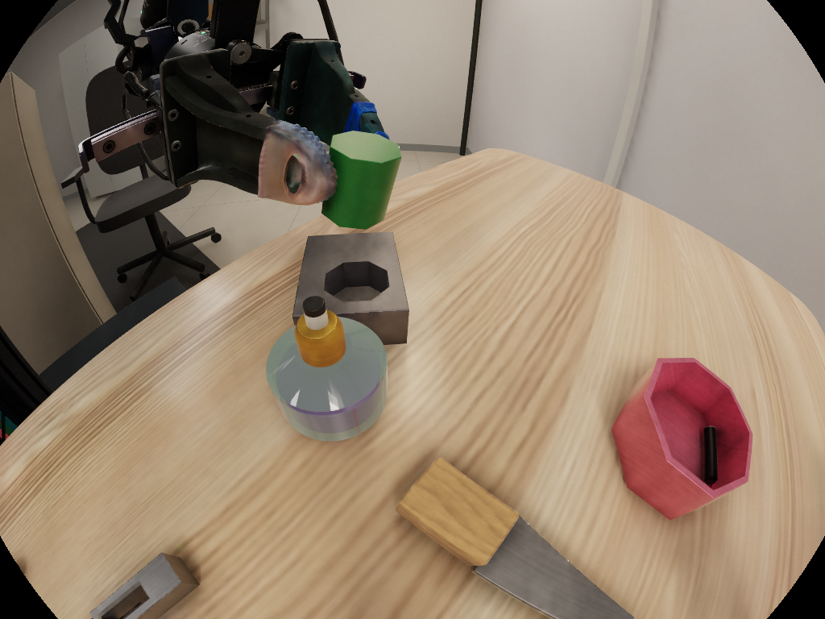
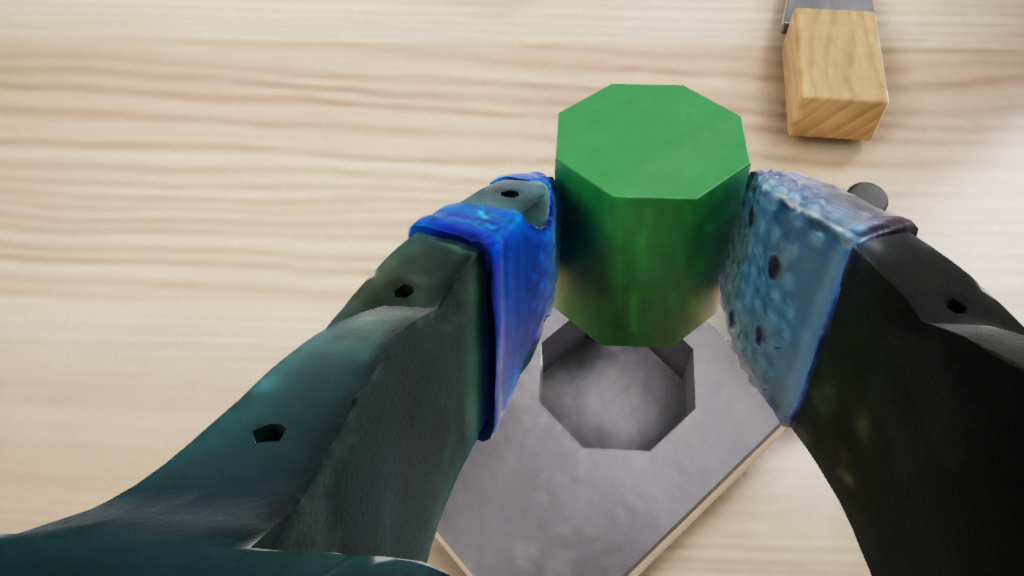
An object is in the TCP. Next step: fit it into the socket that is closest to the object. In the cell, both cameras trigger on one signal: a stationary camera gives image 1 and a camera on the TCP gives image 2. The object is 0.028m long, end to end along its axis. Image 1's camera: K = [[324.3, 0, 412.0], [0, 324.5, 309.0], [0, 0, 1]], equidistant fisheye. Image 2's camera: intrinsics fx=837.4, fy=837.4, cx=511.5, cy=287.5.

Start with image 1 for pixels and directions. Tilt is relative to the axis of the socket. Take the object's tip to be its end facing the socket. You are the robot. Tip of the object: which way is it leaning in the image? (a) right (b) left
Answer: b
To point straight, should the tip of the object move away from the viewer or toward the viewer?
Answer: toward
